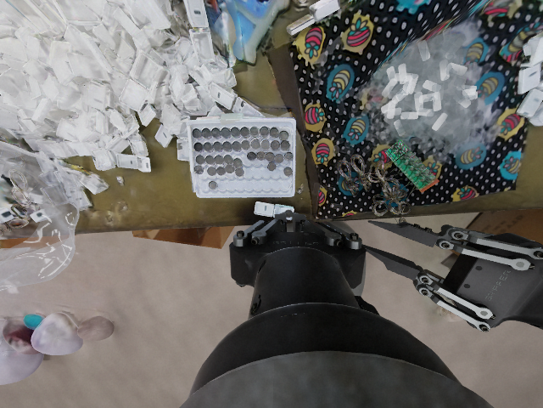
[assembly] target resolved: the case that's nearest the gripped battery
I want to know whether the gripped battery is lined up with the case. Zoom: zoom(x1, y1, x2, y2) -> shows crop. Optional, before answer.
zoom(240, 150, 340, 250)
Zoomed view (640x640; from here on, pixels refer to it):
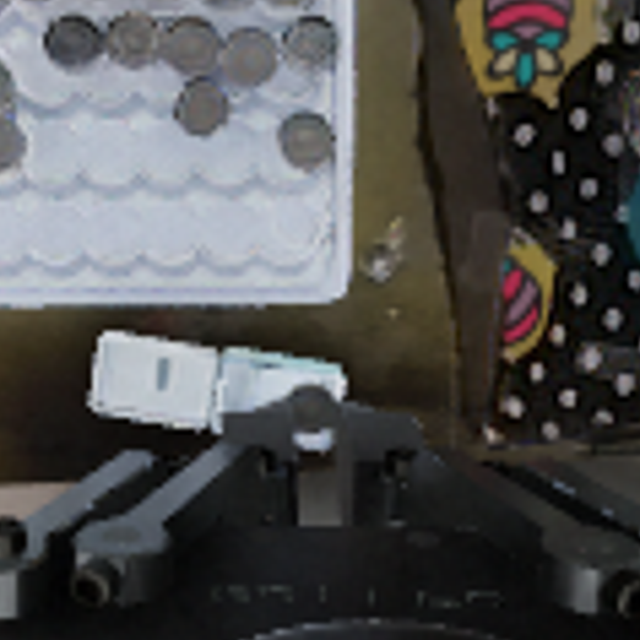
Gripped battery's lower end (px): (309, 404)
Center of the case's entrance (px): (277, 404)
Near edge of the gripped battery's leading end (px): (306, 380)
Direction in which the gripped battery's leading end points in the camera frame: [0.05, -0.39, 0.92]
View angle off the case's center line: 18 degrees
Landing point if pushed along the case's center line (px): (306, 388)
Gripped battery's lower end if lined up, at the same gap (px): (279, 421)
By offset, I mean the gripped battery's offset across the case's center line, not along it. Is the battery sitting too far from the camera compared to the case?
No
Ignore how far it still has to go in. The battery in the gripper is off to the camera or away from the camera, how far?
To the camera, 2.9 mm.
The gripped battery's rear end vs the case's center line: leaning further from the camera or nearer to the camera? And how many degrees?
Unclear from this view: probably between 38 degrees nearer and 39 degrees further. I'd look again from closer, or from another side.
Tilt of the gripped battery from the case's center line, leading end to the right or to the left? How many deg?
Can't tell exactly from this view: somewhere between 47 degrees left and 31 degrees right. A closer look or another angle would help.
